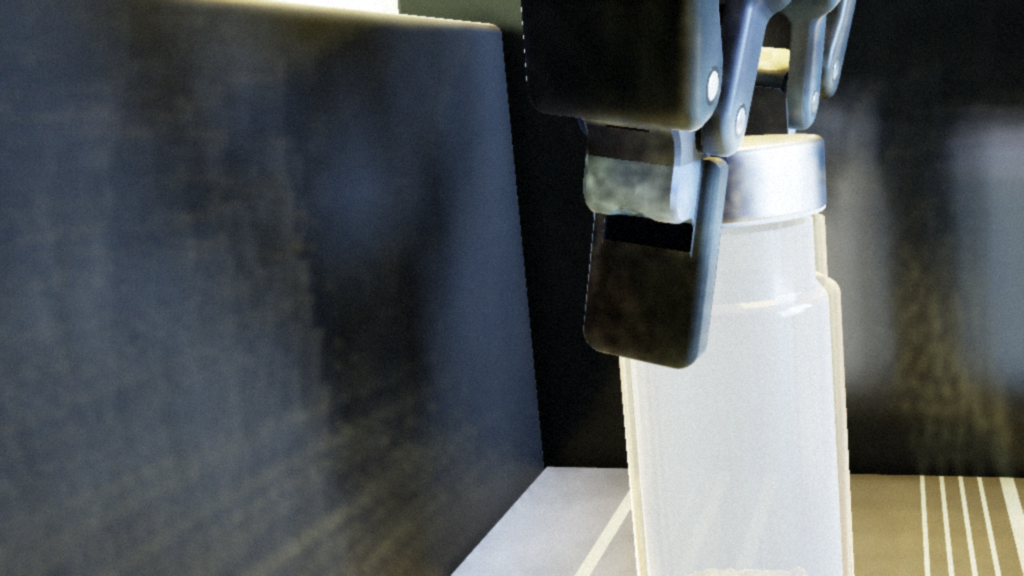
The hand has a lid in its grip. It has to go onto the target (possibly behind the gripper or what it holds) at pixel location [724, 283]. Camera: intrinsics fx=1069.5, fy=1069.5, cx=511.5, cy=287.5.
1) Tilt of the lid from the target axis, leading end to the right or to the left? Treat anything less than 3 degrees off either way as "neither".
neither
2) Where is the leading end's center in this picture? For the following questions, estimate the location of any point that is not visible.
[707, 214]
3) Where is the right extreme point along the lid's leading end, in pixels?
[826, 206]
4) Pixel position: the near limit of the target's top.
[726, 305]
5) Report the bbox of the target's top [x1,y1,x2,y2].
[618, 265, 835, 305]
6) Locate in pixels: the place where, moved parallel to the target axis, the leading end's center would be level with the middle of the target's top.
[712, 284]
